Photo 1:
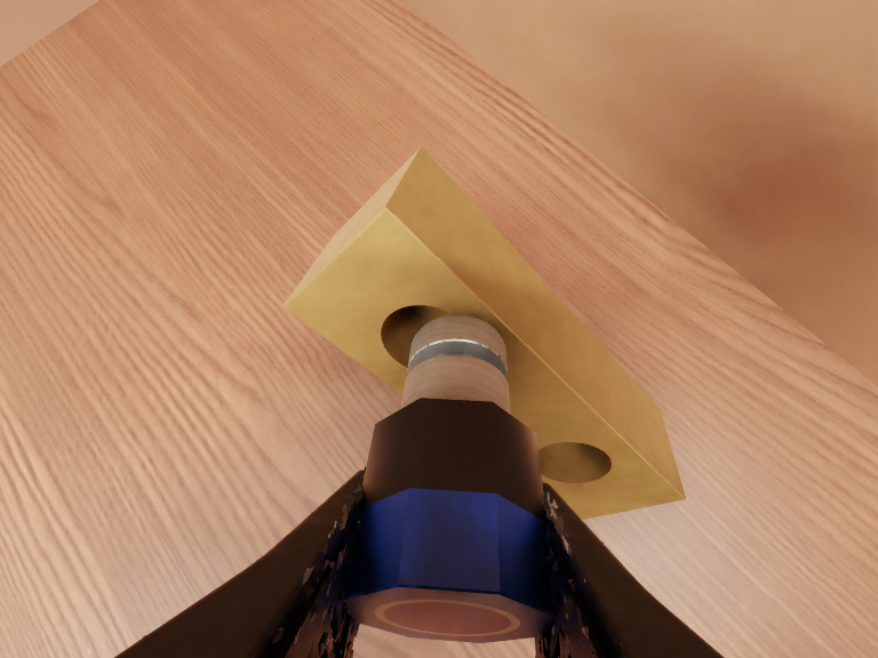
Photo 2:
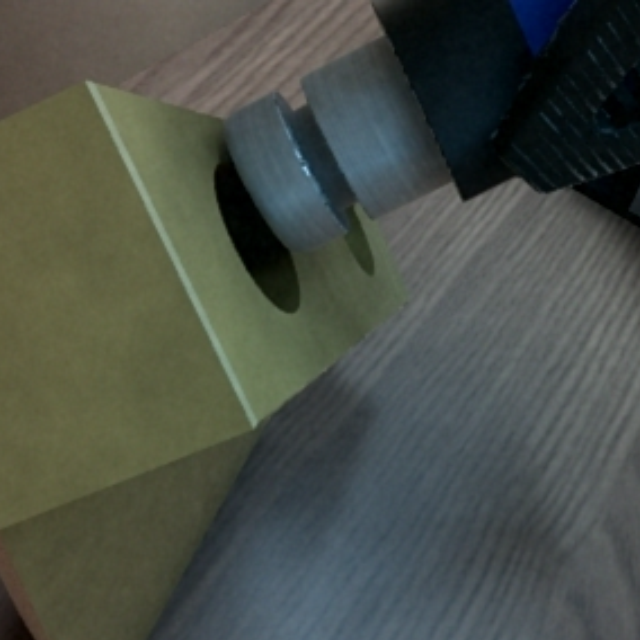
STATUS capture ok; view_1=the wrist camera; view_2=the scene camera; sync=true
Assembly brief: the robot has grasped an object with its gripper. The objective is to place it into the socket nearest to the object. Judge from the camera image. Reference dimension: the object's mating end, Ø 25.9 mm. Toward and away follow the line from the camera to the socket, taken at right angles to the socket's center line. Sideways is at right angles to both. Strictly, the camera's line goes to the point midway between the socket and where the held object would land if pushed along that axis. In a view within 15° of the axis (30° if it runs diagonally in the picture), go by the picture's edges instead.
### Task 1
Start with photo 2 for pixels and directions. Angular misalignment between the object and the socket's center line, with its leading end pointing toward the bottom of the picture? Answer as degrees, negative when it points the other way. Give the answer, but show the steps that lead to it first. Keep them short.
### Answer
Leading end at [262, 189]
50 mm back along its center line: [523, 58]
If it were straight, that would be at [531, 71]
The difference has a component of 16.0 px toward the top of the picture
At about 6.38 px/mm, that's 16.0 / 6.38 = 2.5 mm
Its back end leans asin(2.5 / 50) = 3° that way, so its leading end points toward the bottom of the picture
=> 3

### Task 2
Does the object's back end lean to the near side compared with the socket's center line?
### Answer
No

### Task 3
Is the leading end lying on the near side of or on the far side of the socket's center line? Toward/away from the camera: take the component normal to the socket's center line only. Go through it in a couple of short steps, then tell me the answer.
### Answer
Photo 2: leading end at [262, 189], socket at [260, 239]
Photo 1: leading end at [458, 347], socket at [426, 342]
Let g be the gap along the axis, d the offset away from photo 2's camera, and s the offset downward in photo 2
s ≈ -7.3 mm
In photo 2 it looks 4.1 mm out along the axis: 0.95 g + 0.3 d + 0.01 s = 4.1
In photo 1 it looks 8.8 mm across the axis (right is positive): 0.89 d - 0.45 s = 8.8
Solving: g = 2.4 mm, d = 6.2 mm
=> Far side
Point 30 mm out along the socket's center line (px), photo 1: [402, 429]
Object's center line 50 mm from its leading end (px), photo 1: [450, 537]
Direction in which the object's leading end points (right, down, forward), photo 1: [0.06, -0.68, 0.73]
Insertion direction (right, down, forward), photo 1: [0.17, -0.66, 0.73]
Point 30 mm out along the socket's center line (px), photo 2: [422, 169]
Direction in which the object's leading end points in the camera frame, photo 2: [-0.90, 0.43, 0.07]
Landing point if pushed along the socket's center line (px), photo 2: [250, 194]
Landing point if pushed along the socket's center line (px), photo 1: [459, 341]
